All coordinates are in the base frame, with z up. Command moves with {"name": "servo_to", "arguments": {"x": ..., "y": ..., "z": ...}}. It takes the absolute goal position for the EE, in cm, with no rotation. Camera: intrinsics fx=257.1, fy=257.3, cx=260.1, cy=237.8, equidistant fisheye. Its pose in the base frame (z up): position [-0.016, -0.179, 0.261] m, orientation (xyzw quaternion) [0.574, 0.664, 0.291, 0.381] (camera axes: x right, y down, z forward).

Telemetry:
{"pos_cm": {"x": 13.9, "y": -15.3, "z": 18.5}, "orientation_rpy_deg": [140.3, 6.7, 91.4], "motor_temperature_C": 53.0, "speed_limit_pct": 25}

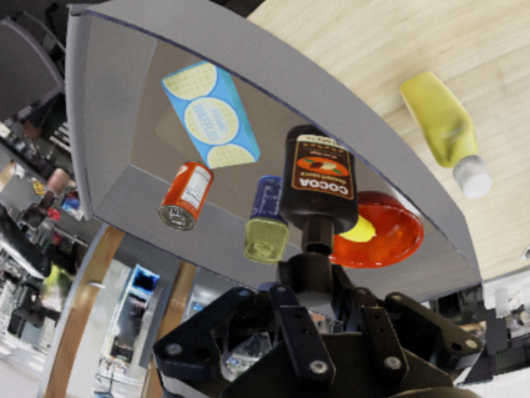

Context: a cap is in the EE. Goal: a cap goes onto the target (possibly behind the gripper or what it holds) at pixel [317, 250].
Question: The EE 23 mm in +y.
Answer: {"name": "servo_to", "arguments": {"x": 13.9, "y": -13.0, "z": 18.5}}
